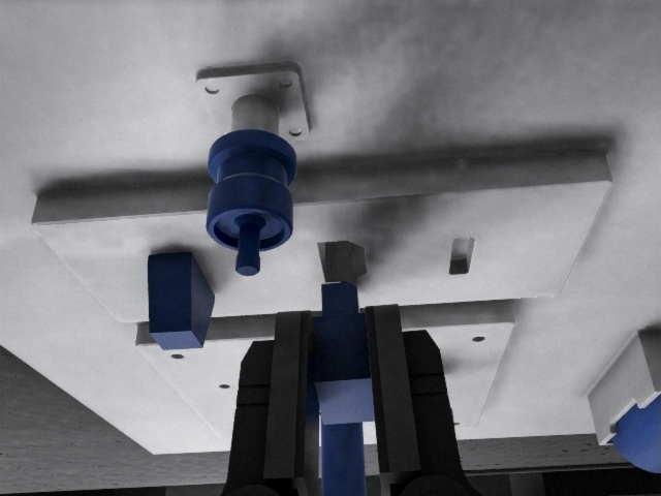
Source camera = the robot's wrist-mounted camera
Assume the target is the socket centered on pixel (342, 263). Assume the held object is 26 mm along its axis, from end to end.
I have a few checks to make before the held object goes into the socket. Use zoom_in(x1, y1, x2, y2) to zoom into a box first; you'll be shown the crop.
zoom_in(210, 150, 500, 440)
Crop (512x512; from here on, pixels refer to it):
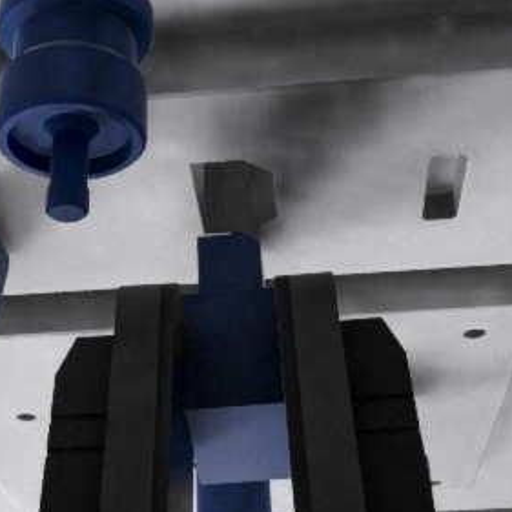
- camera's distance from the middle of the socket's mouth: 14.7 cm
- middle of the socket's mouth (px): (234, 200)
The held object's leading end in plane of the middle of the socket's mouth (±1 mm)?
no
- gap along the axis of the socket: 5 mm
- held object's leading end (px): (233, 269)
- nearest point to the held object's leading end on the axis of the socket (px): (236, 233)
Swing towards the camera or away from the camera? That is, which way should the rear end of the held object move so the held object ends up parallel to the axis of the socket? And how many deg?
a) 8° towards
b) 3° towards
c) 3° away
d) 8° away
d
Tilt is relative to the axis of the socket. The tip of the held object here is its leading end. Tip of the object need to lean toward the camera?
Yes
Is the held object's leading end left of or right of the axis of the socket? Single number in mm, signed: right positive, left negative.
-1
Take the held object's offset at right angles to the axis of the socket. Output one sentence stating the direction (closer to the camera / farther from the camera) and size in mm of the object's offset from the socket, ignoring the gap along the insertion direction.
The object is 10 mm farther from the camera.
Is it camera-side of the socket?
No.
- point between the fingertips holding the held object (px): (232, 373)
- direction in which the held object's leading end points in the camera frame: [-0.03, -0.78, 0.63]
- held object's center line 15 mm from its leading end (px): (238, 367)
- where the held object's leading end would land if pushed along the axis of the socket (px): (232, 237)
